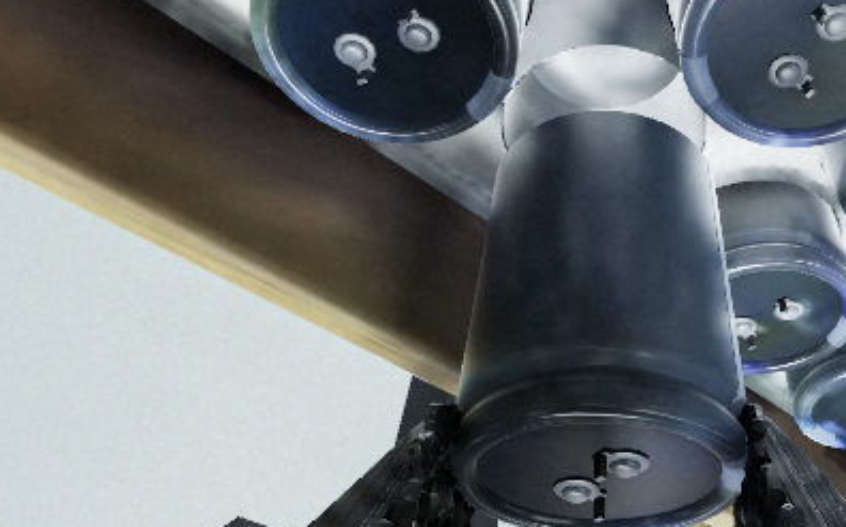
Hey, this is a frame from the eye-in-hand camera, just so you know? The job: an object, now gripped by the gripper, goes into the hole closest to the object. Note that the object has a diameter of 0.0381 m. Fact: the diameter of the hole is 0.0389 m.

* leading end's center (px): [604, 187]
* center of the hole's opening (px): [604, 132]
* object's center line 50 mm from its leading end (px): [600, 485]
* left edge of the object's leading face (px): [497, 185]
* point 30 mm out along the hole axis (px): [603, 250]
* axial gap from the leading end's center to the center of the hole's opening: 14.9 mm
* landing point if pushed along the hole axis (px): [605, 134]
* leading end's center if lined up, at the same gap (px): [603, 185]
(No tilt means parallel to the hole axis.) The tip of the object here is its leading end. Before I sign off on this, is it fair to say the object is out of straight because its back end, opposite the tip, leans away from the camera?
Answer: Yes
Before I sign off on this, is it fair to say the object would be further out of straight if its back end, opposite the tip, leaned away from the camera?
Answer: Yes
